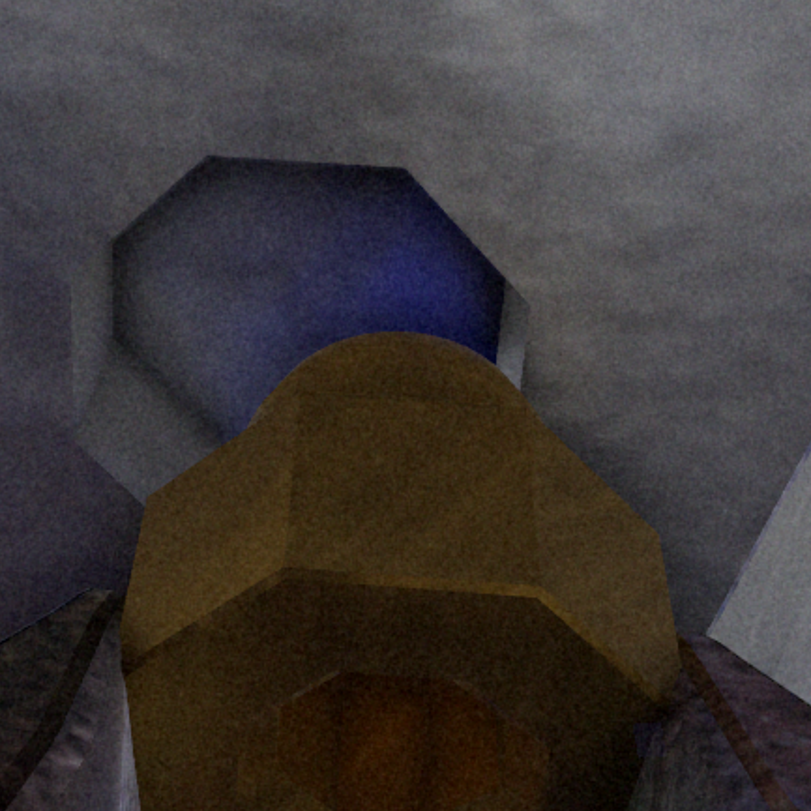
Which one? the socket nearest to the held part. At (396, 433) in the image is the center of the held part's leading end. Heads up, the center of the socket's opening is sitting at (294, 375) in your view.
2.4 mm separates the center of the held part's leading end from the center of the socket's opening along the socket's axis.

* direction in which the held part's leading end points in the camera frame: [0.08, -0.60, 0.79]
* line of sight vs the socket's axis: 27°
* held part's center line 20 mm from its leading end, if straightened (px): (396, 669)
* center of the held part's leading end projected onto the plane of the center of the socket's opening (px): (397, 411)

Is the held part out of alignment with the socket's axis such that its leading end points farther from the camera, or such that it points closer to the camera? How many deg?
closer, 11°

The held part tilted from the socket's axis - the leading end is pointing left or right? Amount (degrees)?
0°

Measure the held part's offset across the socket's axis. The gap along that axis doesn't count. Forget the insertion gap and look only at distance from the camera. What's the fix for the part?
Move it toward the camera.
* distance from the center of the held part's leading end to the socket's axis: 5.9 mm
